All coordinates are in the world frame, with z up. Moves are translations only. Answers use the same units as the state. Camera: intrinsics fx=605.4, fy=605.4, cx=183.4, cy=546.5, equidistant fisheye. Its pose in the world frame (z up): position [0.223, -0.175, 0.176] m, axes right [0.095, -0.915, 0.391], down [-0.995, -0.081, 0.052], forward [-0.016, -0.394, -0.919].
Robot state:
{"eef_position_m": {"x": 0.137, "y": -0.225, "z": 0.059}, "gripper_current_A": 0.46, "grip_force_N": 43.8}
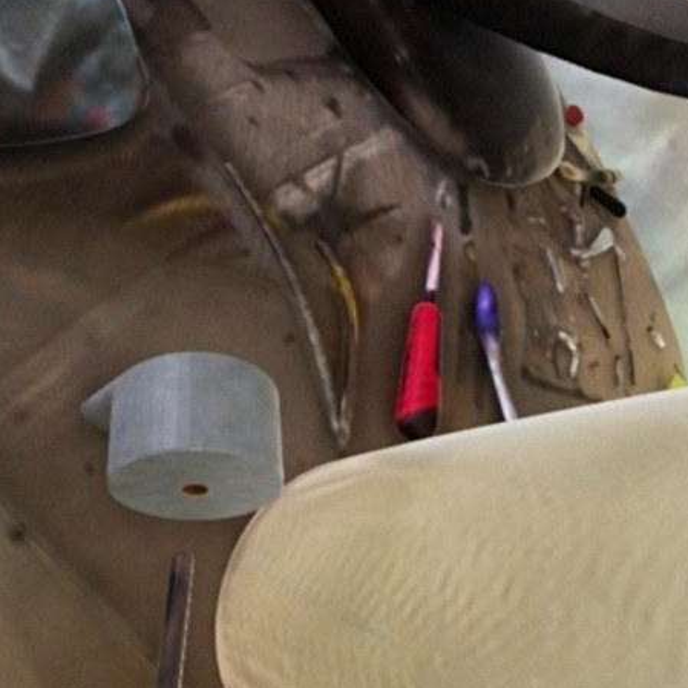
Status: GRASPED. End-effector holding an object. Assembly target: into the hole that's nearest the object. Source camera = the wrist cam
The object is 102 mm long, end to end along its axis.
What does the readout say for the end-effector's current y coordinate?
-0.225
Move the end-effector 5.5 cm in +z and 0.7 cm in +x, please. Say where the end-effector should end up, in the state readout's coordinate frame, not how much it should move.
{"x": 0.144, "y": -0.225, "z": 0.114}
